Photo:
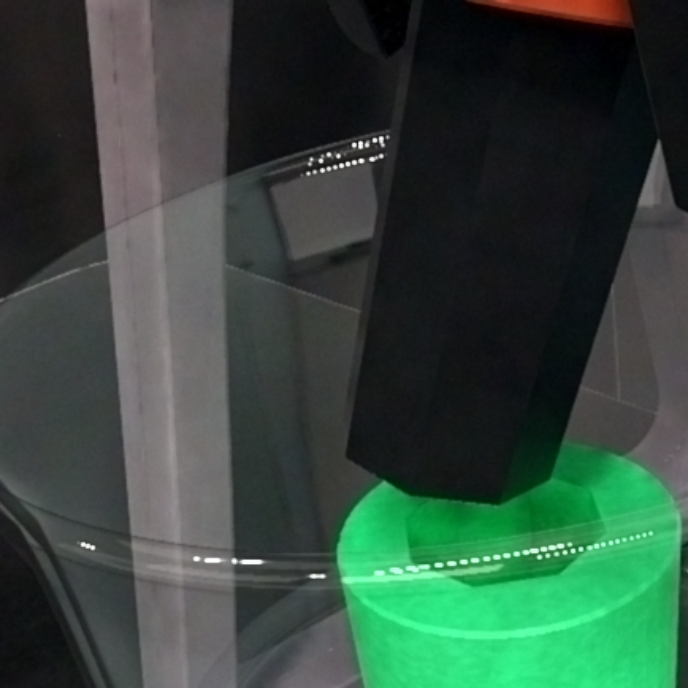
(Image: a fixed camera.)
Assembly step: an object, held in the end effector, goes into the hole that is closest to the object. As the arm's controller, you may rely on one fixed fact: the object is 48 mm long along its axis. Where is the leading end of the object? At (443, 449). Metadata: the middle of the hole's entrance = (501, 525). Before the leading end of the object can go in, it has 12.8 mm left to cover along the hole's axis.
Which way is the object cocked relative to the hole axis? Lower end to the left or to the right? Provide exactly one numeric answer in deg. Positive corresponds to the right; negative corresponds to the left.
-18

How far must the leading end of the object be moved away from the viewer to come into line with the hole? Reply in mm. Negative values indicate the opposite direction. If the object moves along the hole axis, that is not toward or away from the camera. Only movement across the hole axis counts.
4.3

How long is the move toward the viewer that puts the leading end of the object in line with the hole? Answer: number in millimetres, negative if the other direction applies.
-4.3
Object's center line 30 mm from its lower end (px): (520, 125)
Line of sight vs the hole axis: 56 degrees
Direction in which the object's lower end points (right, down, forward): [-0.12, 0.78, 0.62]
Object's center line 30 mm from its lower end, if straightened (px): (402, 130)
